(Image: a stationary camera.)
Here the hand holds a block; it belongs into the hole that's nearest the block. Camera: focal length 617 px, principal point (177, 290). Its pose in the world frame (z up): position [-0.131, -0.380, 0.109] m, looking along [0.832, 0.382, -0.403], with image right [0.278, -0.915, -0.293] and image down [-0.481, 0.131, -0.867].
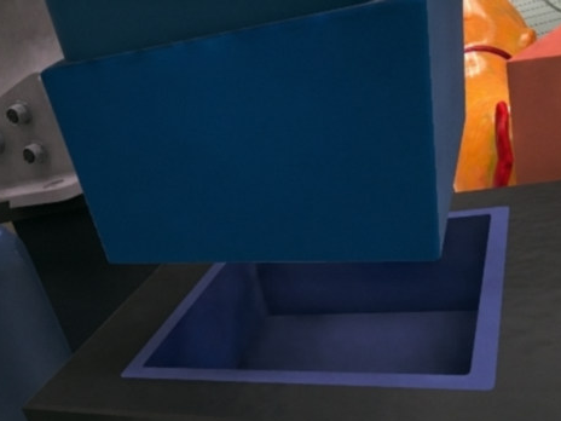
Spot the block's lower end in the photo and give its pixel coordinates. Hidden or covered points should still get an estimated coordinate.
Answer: (297, 186)

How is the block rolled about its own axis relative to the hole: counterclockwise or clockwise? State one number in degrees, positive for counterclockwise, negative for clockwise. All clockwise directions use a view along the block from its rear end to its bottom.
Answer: 1

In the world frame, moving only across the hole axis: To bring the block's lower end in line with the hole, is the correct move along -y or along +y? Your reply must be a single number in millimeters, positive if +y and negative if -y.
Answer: -1

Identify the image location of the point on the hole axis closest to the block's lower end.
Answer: (302, 184)

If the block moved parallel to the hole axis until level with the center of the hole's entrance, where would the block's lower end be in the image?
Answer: (320, 287)

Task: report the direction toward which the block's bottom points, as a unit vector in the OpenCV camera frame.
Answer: [0.26, 0.83, 0.50]

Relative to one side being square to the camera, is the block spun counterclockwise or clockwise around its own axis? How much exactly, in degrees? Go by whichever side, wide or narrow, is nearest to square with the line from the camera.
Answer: clockwise, 19°

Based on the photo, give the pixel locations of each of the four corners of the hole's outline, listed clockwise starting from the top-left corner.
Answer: (246, 237), (491, 213), (469, 375), (141, 367)

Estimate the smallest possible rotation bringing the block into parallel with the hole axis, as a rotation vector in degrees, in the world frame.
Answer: [-4, 5, 0]

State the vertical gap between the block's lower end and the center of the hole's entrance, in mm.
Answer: 25 mm

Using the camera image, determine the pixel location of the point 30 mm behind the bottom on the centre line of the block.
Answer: (271, 39)

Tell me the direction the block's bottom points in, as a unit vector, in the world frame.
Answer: [0.09, 0.06, -0.99]

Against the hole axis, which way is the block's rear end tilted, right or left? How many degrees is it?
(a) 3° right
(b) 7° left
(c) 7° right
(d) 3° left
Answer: a

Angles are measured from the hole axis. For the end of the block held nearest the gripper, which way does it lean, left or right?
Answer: right

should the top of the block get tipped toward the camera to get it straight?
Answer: no

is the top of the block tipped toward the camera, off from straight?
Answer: yes

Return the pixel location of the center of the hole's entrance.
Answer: (325, 286)
